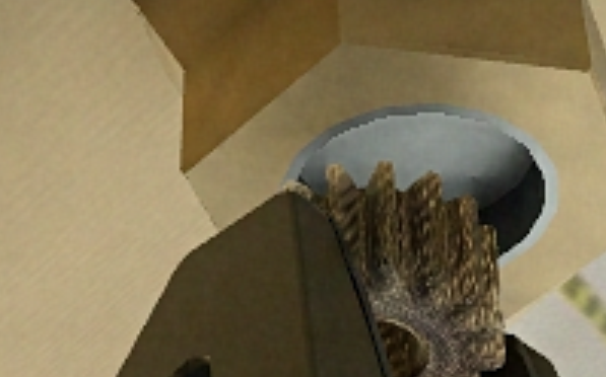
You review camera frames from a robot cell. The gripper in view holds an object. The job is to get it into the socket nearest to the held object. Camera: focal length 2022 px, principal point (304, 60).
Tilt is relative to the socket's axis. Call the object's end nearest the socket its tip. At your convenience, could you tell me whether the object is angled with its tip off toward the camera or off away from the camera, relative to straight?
Away

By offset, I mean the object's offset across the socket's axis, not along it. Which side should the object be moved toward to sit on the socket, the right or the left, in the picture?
right

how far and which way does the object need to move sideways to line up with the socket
4.5 mm right

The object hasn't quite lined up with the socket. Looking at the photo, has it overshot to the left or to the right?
It has overshot to the left.

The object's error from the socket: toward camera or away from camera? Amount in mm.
Toward camera, 3.5 mm.

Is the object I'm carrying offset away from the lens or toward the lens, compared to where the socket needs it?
It's offset toward the lens.

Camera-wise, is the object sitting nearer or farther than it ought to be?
nearer
